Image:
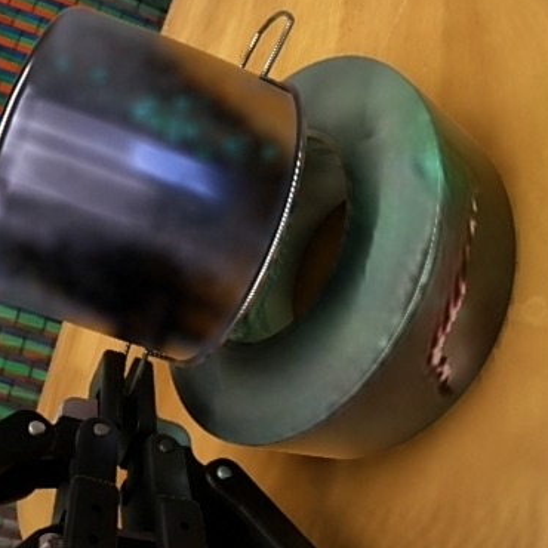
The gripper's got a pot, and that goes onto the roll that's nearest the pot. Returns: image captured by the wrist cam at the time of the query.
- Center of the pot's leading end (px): (227, 221)
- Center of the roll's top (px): (266, 235)
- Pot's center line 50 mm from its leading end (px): (76, 164)
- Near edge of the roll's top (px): (415, 303)
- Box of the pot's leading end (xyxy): [169, 83, 308, 368]
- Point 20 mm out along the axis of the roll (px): (218, 214)
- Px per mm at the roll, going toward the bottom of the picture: 2.9
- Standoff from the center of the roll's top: 0.019 m
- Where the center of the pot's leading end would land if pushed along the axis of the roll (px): (273, 241)
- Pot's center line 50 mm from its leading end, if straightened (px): (80, 161)
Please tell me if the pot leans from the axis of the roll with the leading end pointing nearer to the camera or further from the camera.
Nearer
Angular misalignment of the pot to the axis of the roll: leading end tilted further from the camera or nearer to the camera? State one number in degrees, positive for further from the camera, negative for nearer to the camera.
-12
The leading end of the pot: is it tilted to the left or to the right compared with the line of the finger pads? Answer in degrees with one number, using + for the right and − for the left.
87
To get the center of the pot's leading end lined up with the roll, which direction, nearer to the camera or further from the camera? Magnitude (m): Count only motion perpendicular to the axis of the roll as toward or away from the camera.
Further, 0.006 m
